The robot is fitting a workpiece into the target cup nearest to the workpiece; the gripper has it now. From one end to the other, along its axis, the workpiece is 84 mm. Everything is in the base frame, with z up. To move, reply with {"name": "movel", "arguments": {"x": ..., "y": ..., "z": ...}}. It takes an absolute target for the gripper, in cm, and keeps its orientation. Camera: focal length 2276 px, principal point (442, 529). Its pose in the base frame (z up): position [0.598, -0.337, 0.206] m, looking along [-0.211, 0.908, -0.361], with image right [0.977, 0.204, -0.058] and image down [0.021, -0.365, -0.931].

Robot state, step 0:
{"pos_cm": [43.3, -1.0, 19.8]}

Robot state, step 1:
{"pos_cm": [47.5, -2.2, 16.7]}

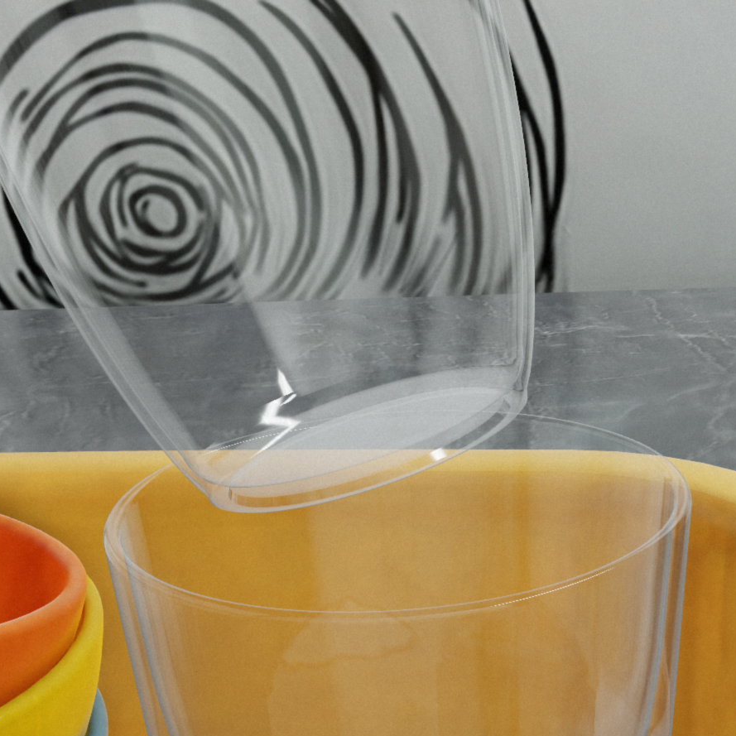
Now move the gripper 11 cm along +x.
{"name": "movel", "arguments": {"x": 58.5, "y": -2.2, "z": 16.7}}
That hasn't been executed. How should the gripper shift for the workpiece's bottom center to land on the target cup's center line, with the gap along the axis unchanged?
{"name": "movel", "arguments": {"x": 47.8, "y": -2.0, "z": 16.7}}
